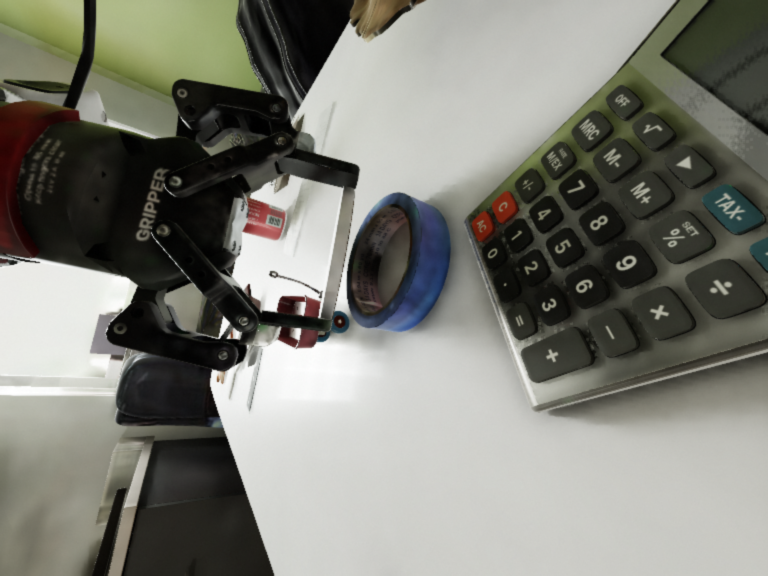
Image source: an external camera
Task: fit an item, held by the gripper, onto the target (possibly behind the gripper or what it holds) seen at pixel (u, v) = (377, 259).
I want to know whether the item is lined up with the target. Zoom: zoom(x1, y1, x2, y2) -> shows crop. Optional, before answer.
zoom(260, 160, 500, 400)
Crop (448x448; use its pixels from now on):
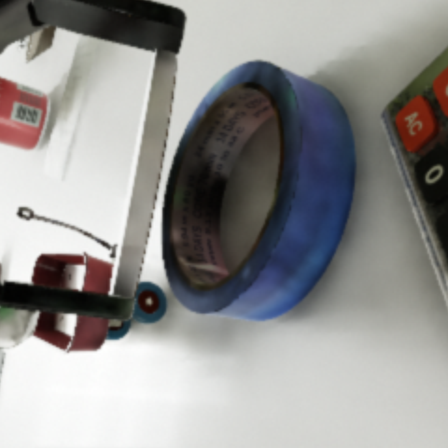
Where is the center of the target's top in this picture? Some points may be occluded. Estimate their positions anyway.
[218, 185]
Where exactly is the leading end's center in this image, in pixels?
[150, 187]
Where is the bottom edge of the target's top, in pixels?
[184, 308]
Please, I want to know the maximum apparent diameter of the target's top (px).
260
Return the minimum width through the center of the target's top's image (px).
126
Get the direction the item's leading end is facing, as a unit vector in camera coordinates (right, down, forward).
[0.96, 0.18, 0.20]
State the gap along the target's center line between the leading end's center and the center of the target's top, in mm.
21
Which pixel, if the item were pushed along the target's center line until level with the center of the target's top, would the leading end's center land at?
[197, 199]
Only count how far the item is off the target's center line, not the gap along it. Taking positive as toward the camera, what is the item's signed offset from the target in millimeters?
-14 mm
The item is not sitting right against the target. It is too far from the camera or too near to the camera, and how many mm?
Too far from the camera, by 14 mm.
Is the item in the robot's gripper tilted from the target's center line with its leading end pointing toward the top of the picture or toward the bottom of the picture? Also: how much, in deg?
5° up
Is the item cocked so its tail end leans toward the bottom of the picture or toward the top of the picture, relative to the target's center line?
down
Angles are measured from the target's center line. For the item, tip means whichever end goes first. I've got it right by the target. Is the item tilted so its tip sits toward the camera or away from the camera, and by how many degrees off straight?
Tip toward the camera, 20°
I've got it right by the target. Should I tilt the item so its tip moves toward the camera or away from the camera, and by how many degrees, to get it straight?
Tip away from the camera, 20°
